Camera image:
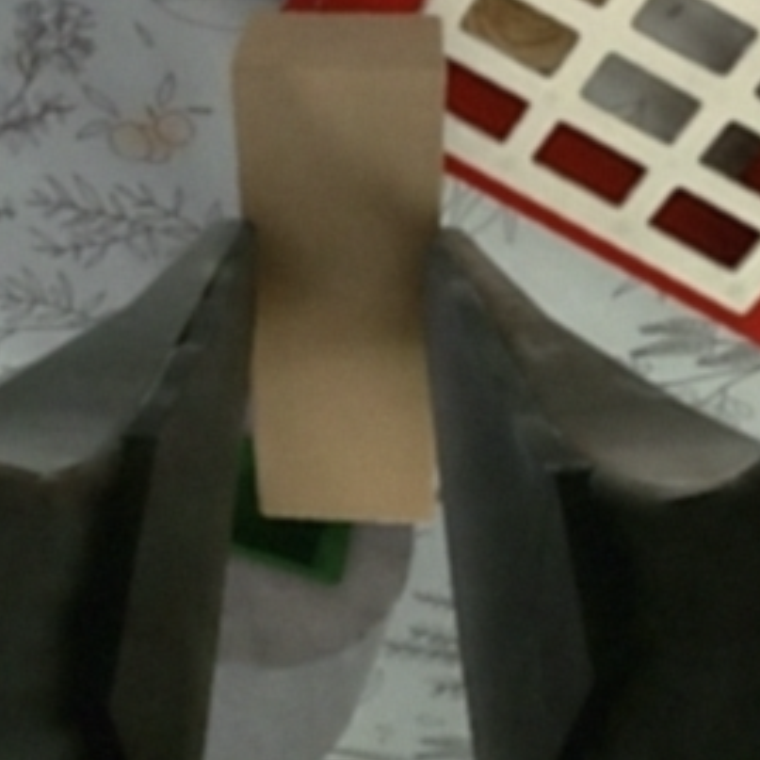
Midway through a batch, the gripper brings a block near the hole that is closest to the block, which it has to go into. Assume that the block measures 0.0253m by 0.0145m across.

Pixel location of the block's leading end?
[349, 481]
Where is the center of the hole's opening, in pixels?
[245, 492]
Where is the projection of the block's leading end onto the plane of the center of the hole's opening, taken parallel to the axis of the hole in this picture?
[324, 552]
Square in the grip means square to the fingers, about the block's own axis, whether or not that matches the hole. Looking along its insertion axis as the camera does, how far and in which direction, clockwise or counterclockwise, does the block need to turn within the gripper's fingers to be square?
It needs to turn 3.6° counterclockwise in the fingers.
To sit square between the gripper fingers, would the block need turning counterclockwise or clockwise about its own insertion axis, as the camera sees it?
Counterclockwise
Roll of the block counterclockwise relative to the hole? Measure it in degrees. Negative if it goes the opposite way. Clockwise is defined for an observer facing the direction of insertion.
+5.0
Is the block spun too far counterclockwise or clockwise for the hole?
Counterclockwise
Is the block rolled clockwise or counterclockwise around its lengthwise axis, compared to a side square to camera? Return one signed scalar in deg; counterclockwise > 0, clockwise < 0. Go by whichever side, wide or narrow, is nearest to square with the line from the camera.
-4.3
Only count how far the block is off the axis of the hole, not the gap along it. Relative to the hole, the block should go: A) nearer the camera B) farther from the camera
B
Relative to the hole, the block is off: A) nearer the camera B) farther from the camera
A
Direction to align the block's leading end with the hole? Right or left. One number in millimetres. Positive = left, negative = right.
+15
